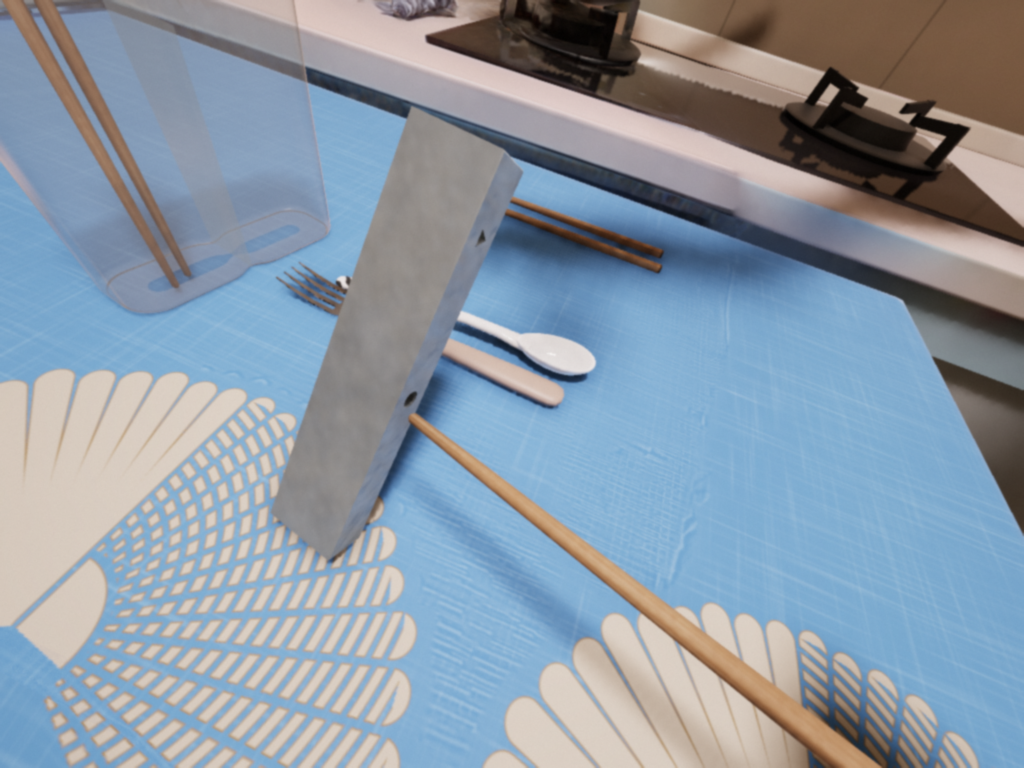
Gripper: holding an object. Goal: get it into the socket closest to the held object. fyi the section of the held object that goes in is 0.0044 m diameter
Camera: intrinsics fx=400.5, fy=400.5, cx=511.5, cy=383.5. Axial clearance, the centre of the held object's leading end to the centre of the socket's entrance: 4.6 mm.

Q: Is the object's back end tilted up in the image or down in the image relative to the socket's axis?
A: Down
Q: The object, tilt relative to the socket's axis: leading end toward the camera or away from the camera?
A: Away
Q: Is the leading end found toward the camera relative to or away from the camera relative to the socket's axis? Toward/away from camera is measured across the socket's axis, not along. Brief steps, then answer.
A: Leading end at [410, 416], socket at [410, 399]
Gap along the axis ≈ 4.6 mm
Pushed straight in, it lands at [400, 409]
Its miss has a component of 2.5 px toward the camera
Scale that way ≈ 1.15 px/mm
Offset = 2.5 / 1.15 = 2.2 mm
So: Toward
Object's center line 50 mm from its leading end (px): [526, 507]
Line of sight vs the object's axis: 60 deg
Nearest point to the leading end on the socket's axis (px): [420, 406]
